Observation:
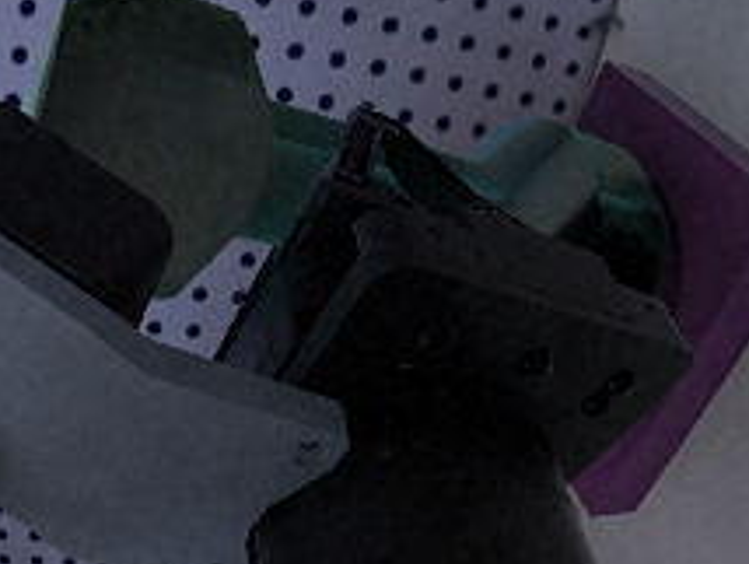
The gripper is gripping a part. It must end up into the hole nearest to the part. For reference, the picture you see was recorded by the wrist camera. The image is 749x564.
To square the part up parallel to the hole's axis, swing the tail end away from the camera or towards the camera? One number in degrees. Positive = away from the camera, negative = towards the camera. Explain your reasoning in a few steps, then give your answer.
Leading end at (594, 254)
50 mm back along its center line: (485, 227)
If it were straight, that would be at (469, 239)
The difference has a component of 12.4 px towards the camera
At about 1.59 px/mm, that's 12.4 / 1.59 = 7.8 mm
Its tail end leans asin(7.8 / 50) = 9° that way, so its leading end points away from the camera
=> 9

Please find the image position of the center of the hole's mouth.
(604, 274)

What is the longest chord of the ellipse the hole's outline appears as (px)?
222 px

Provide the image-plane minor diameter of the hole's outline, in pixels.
140 px

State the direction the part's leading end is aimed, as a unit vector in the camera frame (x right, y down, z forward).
[0.75, 0.17, 0.64]

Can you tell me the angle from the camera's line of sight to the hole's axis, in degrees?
51°

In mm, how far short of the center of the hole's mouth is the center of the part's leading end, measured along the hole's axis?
5.8 mm

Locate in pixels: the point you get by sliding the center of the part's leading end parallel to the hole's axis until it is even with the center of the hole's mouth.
(607, 256)
